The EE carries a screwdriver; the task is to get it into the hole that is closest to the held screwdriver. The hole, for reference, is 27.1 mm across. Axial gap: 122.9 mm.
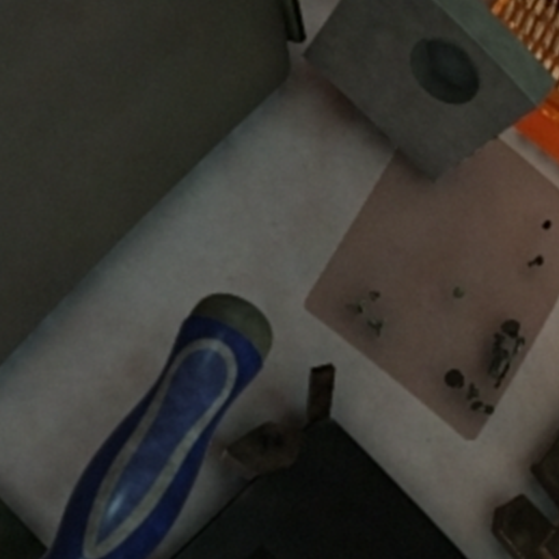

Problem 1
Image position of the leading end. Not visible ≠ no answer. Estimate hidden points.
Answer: (243, 310)
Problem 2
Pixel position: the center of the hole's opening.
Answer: (443, 71)
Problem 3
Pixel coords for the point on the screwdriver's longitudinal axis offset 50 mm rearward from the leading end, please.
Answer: (144, 471)
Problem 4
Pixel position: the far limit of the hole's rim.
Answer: (425, 91)
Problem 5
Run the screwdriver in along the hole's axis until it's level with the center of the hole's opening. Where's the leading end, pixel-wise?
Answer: (456, 81)
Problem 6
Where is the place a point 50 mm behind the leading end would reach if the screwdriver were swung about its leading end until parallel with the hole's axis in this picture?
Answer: (111, 451)
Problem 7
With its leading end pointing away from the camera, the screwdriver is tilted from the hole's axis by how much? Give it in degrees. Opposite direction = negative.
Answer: 6.5
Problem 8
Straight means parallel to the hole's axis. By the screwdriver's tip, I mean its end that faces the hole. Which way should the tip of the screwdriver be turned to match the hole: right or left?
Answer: Right
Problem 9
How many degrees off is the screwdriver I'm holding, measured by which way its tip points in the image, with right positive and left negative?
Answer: -10.0°
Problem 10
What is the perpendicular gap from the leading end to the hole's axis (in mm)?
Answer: 5.6 mm
